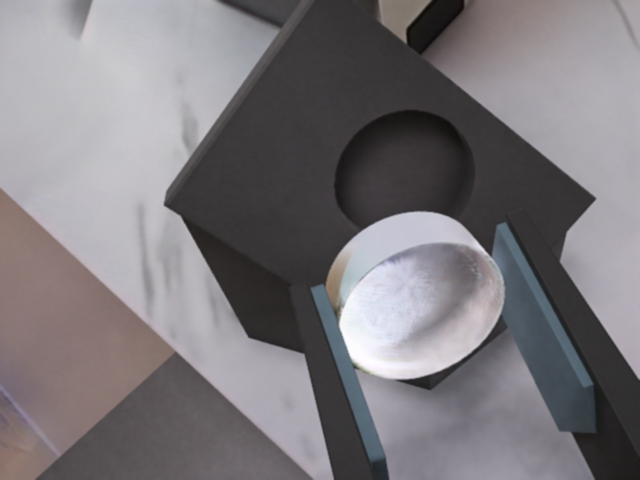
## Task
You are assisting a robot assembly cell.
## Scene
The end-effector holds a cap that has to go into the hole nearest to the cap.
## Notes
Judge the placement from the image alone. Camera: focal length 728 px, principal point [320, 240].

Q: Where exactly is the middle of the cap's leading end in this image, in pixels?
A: [402, 278]
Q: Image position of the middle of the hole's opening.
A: [405, 181]
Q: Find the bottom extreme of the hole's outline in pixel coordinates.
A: [402, 247]
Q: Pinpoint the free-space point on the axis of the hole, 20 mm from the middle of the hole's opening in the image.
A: [423, 205]
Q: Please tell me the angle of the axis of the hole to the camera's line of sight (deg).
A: 23°
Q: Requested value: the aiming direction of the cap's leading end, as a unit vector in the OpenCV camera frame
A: [-0.23, -0.55, 0.80]
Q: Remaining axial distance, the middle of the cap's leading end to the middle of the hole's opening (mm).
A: 38.1 mm
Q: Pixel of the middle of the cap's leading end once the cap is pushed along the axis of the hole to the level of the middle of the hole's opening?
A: [371, 220]
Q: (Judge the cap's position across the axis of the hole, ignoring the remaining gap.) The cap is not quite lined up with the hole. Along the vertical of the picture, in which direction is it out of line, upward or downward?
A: Downward
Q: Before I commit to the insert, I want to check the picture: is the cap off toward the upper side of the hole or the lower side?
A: It's off toward the lower side in the picture.
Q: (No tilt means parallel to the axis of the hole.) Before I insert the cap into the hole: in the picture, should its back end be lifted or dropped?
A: Lifted
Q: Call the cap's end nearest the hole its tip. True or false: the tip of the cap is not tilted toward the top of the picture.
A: False
